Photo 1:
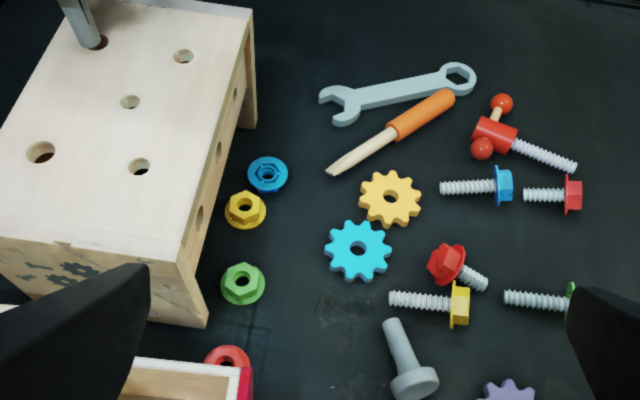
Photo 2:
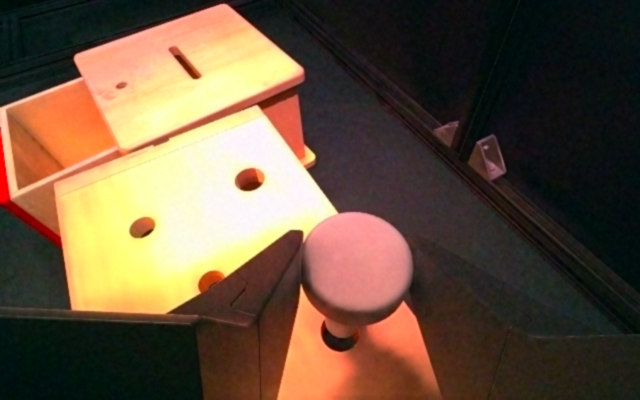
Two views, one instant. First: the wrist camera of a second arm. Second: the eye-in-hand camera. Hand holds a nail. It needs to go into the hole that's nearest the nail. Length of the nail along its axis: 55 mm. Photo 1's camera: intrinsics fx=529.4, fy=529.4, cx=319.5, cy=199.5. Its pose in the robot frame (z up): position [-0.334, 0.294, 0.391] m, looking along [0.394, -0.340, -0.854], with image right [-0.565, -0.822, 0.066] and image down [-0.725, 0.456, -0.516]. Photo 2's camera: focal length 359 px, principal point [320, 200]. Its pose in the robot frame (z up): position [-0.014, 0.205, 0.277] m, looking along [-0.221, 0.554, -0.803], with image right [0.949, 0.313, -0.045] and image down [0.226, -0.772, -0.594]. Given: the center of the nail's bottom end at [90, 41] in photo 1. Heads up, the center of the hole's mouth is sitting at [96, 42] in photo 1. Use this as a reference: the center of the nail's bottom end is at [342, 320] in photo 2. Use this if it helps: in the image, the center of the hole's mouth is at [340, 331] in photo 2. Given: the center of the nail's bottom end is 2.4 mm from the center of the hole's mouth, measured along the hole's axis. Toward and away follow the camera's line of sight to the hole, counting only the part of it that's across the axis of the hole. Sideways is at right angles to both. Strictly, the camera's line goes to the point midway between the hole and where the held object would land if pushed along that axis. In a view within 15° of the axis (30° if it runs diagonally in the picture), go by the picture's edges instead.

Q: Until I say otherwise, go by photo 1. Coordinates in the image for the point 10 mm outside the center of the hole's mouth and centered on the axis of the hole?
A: [92, 30]

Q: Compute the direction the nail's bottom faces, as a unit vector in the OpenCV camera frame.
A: [0.00, 0.55, 0.83]

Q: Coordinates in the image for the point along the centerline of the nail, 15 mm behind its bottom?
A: [82, 23]

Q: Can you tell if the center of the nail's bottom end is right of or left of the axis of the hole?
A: Left

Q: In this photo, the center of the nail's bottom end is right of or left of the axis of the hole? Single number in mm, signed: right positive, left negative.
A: -3

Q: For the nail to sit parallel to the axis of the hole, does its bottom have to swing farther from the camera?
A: Yes

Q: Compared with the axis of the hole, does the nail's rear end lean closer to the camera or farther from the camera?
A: Farther

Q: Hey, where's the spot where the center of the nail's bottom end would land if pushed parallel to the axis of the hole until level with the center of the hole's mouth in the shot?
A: [91, 44]

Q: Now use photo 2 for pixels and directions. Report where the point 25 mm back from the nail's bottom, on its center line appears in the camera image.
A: [347, 297]

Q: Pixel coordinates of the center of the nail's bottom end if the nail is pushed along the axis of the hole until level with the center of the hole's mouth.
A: [342, 322]
